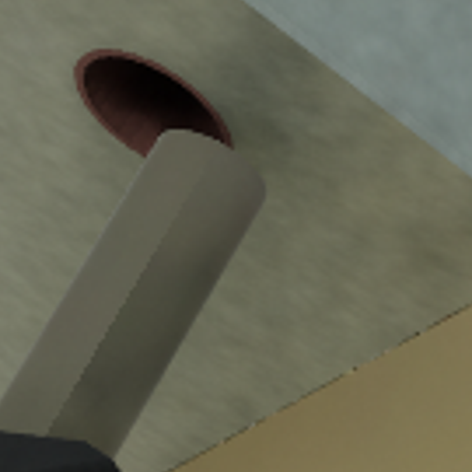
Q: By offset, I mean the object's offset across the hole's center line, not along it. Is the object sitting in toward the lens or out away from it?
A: in
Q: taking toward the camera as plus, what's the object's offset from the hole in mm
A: +4.7 mm
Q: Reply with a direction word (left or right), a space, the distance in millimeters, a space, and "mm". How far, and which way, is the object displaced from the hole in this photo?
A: right 5.2 mm
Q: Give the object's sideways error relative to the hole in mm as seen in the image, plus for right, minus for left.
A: +5.2 mm
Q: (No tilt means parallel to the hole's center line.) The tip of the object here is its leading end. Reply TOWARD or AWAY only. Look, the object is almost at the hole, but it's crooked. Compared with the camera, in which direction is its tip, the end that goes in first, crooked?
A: TOWARD
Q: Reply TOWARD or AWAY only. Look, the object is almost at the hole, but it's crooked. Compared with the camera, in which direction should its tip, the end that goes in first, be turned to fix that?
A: AWAY
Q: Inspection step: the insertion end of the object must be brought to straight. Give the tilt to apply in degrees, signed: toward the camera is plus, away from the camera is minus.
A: -6°
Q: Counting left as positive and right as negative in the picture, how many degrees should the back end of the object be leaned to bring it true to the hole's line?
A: 3°
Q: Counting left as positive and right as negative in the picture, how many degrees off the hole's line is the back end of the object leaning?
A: -3°
